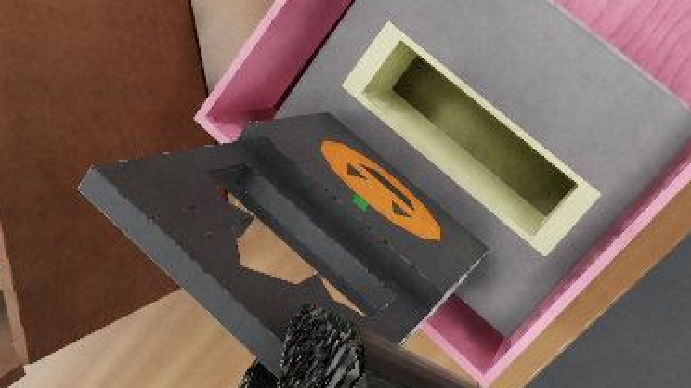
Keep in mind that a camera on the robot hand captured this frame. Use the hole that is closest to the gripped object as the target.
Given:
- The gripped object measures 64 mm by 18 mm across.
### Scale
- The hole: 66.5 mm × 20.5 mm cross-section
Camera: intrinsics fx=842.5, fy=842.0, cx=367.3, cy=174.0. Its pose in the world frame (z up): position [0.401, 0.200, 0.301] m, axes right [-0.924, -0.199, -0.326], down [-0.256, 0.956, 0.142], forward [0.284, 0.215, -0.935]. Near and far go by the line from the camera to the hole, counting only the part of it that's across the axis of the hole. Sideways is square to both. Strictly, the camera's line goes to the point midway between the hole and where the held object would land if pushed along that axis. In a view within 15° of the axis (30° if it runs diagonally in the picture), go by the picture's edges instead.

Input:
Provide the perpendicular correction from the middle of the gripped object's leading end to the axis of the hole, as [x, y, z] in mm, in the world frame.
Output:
[-18.0, -24.0, 0.0]

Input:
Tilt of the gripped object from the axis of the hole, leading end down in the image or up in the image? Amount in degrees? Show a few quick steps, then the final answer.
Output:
Leading end at (389, 200)
50 mm back along its center line: (326, 231)
If it were straight, that would be at (328, 235)
The difference has a component of 4.8 px up in the image
At about 4.07 px/mm, that's 4.8 / 4.07 = 1.2 mm
Its tail end leans asin(1.2 / 50) = 1° that way, so its leading end points down in the image
Answer: 1° down

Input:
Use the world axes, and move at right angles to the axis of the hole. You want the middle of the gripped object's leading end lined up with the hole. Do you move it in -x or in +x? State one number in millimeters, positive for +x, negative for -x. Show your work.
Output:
Move down in the image ≈ -6.0 mm, along [-0.66, 0.75, 0.00]
Move away from the camera ≈ -29.5 mm, along [0.75, 0.66, 0.00]
x: -6.0 × -0.66 + -29.5 × 0.75 = -18.2 mm
Answer: -18.2

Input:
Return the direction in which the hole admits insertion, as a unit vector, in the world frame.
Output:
[0.00, 0.00, -1.00]

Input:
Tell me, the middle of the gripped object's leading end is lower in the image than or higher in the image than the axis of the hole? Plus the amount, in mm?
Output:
6.0 mm lower

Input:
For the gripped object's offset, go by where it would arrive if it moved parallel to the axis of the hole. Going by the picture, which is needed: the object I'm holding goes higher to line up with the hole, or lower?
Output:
higher

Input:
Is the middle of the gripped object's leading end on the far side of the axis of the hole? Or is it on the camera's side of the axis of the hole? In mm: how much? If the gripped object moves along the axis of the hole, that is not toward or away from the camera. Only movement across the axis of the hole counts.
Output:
29.5 mm to the far side

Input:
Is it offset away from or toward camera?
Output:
Away

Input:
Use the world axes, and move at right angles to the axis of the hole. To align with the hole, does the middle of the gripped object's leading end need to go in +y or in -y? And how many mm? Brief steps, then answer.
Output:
Move down in the image ≈ -6.0 mm, along [-0.66, 0.75, 0.00]
Move away from the camera ≈ -29.5 mm, along [0.75, 0.66, 0.00]
y: -6.0 × 0.75 + -29.5 × 0.66 = -24.0 mm
Answer: 24.0 mm -y

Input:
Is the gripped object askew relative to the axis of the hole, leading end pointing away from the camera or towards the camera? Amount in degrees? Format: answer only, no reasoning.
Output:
0°

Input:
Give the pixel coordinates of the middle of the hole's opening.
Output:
(465, 137)

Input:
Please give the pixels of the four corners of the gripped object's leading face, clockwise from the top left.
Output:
(328, 111), (490, 248), (452, 293), (295, 156)

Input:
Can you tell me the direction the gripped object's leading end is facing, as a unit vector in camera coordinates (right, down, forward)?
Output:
[0.34, -0.12, 0.93]

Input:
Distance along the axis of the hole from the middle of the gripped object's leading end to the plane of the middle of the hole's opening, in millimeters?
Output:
Hard to tell from nearly end-on: probably 0 to 5 mm. A look from the side would help.

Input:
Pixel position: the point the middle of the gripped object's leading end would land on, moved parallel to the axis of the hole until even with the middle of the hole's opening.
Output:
(391, 199)

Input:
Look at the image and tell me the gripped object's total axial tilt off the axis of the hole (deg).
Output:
1
